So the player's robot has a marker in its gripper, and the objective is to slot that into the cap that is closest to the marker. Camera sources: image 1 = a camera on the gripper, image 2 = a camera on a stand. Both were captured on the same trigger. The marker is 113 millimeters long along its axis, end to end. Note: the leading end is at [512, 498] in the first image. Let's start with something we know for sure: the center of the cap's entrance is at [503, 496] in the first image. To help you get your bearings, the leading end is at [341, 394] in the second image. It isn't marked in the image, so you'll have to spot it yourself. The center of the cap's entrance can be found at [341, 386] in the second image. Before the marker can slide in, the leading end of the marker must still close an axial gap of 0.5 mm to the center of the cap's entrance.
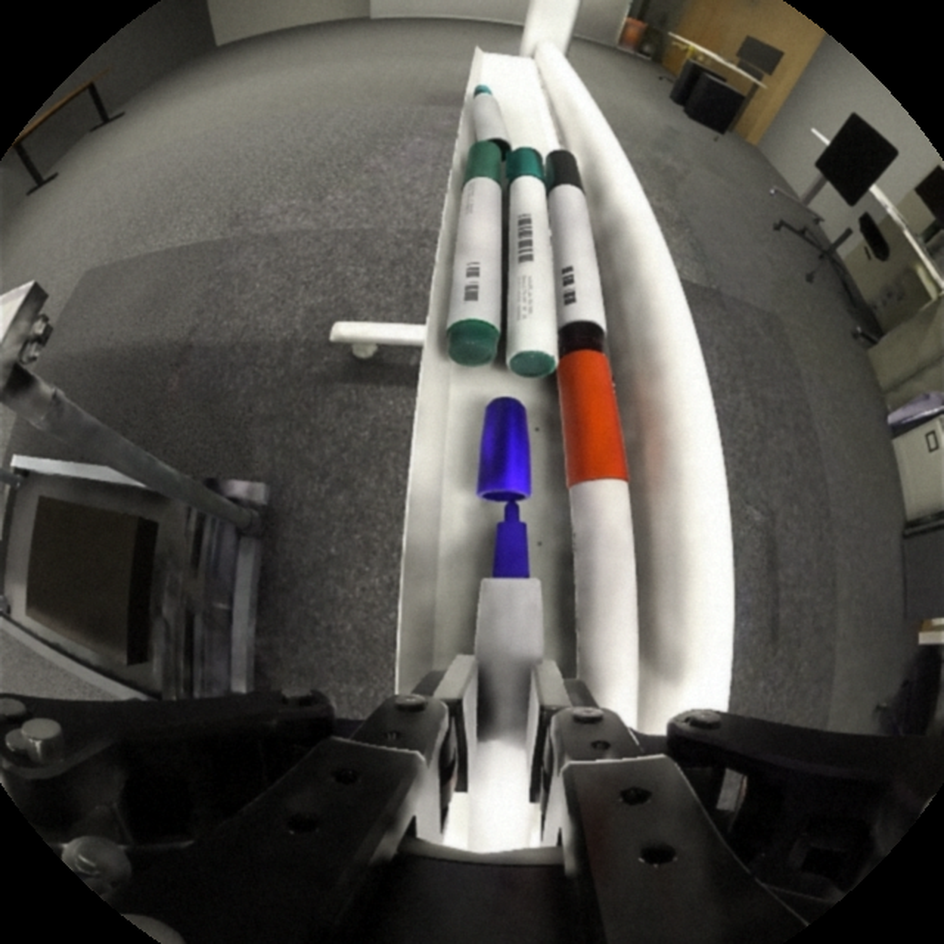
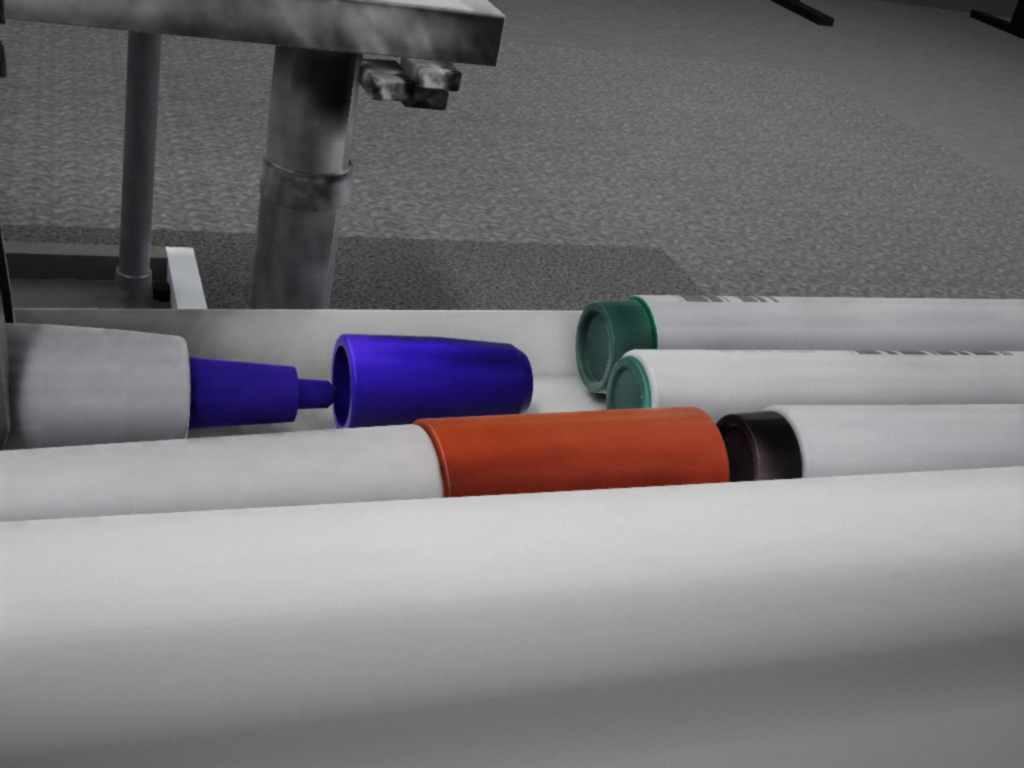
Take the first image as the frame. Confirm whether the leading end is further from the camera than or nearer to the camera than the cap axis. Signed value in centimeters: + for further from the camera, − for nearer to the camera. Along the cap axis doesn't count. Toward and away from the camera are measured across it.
0.0
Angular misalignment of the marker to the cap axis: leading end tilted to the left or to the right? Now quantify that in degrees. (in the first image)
Left, 1°
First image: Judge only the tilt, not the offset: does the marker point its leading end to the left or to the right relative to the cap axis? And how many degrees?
Left, 1°
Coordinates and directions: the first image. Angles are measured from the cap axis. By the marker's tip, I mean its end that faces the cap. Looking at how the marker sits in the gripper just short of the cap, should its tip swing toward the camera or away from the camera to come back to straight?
Its tip should swing 2° toward the camera.
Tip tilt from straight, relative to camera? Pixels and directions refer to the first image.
2° away from the camera.
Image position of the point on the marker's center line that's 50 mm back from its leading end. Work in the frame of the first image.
[507, 683]
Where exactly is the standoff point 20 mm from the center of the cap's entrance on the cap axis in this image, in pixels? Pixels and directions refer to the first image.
[501, 569]
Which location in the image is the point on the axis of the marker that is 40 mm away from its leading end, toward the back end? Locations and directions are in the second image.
[42, 391]
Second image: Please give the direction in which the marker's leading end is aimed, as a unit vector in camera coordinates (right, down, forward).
[0.93, 0.01, 0.38]
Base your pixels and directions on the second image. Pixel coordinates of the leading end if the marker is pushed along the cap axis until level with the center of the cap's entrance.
[344, 394]
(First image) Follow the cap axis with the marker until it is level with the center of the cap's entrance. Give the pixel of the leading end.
[512, 497]
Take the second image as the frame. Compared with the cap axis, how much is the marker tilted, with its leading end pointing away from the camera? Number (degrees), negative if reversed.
1
